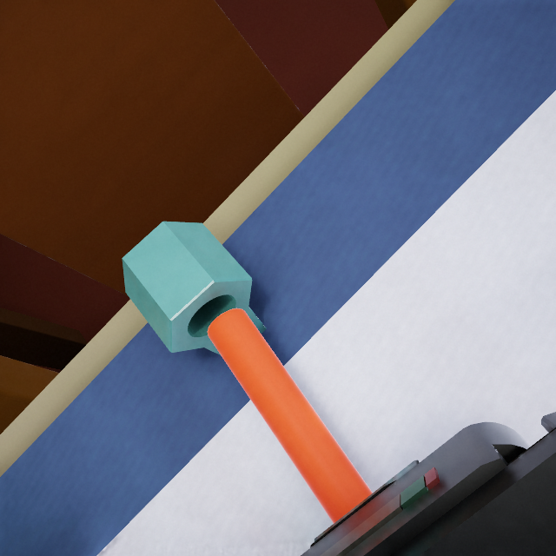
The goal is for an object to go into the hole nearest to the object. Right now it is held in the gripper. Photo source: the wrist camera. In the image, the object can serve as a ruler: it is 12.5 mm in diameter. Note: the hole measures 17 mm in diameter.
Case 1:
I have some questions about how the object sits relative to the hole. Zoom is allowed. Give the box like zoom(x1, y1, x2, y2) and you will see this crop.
zoom(150, 250, 360, 460)
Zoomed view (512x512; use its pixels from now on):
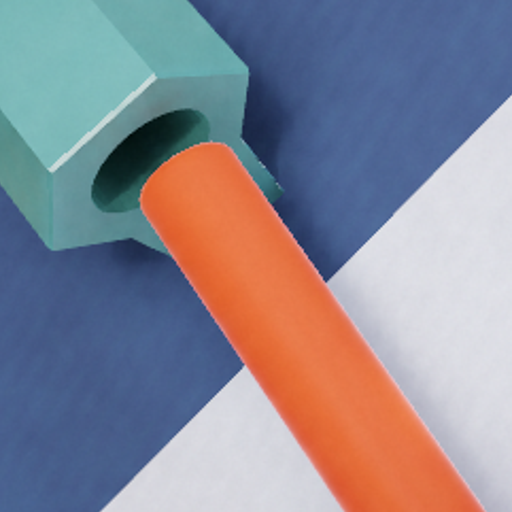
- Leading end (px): [182, 173]
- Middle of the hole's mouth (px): [151, 161]
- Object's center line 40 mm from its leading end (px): [376, 456]
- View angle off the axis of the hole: 62°
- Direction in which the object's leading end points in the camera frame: [-0.55, -0.72, 0.42]

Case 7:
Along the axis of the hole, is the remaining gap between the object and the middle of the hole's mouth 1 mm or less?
No
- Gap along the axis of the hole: 6 mm
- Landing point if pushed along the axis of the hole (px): [154, 140]
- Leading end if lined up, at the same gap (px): [179, 195]

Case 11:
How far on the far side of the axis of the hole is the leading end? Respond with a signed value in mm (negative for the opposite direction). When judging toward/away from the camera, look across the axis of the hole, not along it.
-4

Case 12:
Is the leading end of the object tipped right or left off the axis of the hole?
Right

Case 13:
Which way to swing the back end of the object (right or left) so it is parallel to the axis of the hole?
Right

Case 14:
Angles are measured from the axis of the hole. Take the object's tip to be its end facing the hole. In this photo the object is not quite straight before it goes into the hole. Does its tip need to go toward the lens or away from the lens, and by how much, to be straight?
Away from the lens, 3°

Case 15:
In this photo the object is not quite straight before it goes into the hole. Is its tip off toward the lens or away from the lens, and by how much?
Toward the lens, 3°
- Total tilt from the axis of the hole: 6°
